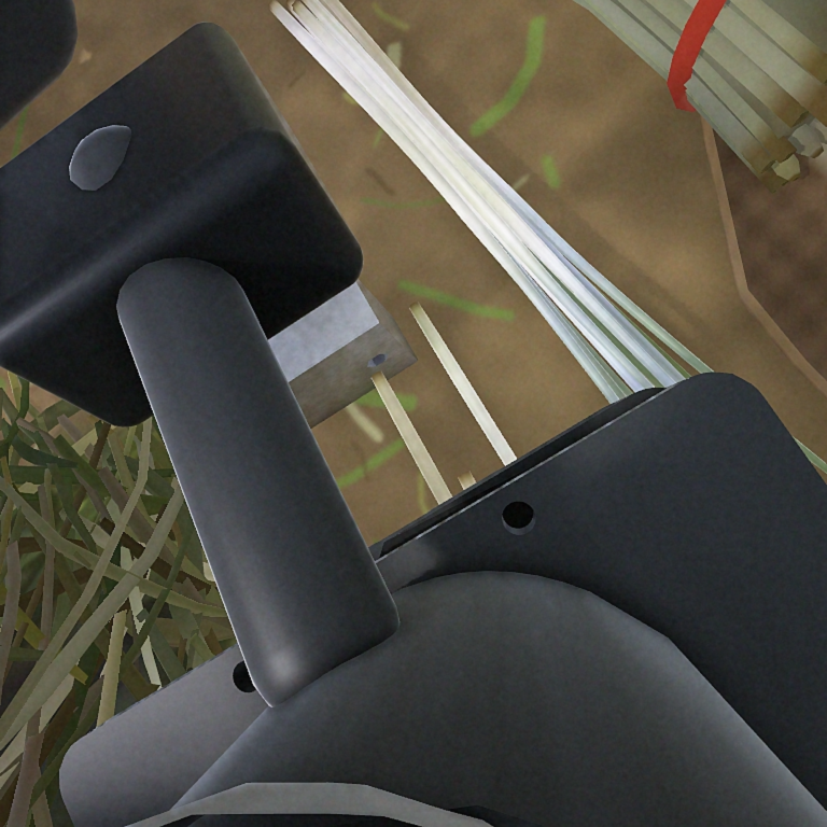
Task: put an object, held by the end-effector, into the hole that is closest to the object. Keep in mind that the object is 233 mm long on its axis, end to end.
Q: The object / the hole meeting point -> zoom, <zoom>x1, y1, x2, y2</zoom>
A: <zoom>310, 330, 420, 440</zoom>
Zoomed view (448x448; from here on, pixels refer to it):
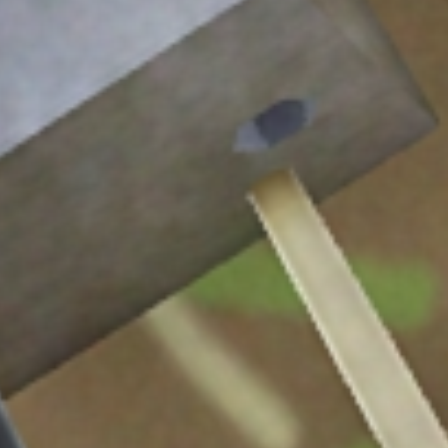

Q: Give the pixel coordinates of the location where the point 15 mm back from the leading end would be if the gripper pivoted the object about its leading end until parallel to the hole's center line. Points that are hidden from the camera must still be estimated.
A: (357, 336)

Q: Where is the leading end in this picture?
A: (269, 181)

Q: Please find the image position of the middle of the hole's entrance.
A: (276, 124)

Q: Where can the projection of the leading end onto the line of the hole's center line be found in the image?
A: (289, 148)

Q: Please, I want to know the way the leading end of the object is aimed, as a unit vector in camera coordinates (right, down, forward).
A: [-0.49, -0.84, 0.24]

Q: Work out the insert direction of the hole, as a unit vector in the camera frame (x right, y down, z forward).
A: [-0.48, -0.84, 0.25]

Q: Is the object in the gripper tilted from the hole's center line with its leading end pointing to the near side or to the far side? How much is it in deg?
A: near side, 1 degree

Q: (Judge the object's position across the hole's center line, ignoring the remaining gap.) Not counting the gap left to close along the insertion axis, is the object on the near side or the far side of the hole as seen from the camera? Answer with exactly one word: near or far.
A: far

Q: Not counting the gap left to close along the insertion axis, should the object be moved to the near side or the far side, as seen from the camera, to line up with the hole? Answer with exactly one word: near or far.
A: near

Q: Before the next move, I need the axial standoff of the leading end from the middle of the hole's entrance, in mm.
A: 2 mm

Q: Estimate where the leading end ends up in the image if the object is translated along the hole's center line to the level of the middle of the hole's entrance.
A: (256, 158)

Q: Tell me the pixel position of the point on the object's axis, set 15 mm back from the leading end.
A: (359, 336)
